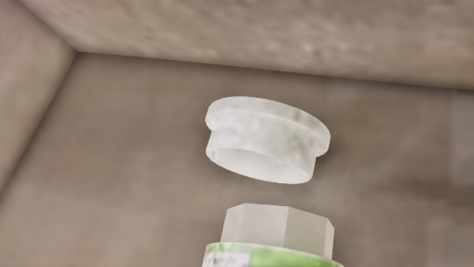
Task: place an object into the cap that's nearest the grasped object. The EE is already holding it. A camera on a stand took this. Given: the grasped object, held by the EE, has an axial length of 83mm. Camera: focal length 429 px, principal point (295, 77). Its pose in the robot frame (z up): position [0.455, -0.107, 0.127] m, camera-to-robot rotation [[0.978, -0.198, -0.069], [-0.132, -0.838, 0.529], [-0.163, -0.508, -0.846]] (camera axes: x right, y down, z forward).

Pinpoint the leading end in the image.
(281, 218)

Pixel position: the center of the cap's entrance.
(258, 166)

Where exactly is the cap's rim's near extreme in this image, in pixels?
(260, 152)

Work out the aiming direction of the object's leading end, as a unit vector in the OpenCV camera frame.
[0.14, -0.85, 0.50]

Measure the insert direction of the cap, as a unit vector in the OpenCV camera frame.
[0.20, -0.87, 0.44]

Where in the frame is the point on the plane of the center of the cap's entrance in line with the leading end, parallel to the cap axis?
(293, 160)

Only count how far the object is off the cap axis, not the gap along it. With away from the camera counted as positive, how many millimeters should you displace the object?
13.6 mm

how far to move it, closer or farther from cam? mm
farther, 13.6 mm

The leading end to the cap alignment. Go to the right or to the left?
left

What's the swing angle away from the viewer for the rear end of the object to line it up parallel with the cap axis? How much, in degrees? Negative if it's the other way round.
4

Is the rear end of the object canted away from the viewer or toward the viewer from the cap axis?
toward

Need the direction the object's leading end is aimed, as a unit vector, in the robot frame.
[0.27, 0.96, -0.01]

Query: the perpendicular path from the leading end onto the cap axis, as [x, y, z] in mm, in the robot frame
[-10.7, 4.3, -10.8]

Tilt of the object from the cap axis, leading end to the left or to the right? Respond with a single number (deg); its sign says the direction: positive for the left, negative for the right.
3

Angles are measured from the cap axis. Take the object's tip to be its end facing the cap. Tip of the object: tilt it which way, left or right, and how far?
3° to the right

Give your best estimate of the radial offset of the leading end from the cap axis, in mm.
15.8
